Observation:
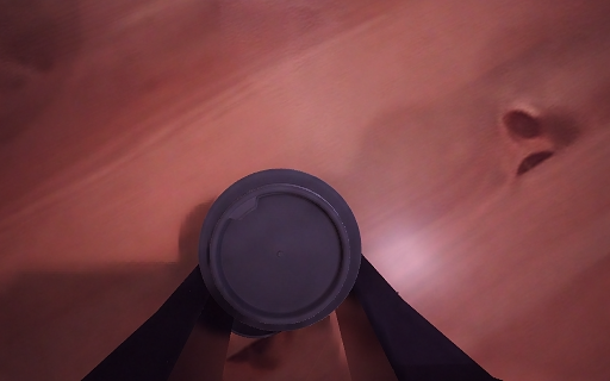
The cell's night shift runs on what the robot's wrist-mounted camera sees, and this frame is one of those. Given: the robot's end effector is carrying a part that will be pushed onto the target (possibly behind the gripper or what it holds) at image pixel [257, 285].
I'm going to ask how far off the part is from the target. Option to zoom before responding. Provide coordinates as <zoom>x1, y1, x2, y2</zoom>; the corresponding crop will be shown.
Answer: <zoom>160, 71, 470, 381</zoom>
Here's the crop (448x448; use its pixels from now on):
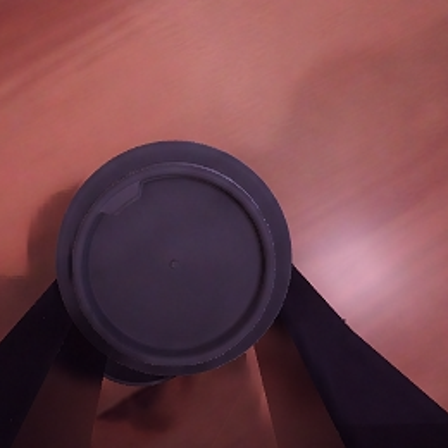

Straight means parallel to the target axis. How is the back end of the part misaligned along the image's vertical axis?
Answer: Tilted down

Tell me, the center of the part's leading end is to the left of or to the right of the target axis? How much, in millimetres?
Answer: 7.4 mm right

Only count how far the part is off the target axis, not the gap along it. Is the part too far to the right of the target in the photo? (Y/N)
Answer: Y

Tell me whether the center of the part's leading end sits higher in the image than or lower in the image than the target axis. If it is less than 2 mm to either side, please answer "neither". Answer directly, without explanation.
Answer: higher

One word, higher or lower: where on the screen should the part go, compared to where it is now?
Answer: lower

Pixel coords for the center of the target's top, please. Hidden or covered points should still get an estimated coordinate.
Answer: [141, 309]

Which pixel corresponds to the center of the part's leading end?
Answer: [175, 256]

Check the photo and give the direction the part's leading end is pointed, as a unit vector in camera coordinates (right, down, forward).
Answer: [-0.05, -0.04, 1.00]

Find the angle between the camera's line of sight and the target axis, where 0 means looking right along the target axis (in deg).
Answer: 7

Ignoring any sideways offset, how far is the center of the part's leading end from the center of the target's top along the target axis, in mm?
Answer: Unclear from nearly end-on: roughly 19 to 31 mm. A side view would help.

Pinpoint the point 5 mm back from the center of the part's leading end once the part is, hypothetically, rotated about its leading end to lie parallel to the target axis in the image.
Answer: [174, 256]

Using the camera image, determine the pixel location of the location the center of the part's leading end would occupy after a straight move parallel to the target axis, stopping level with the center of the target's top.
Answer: [177, 256]
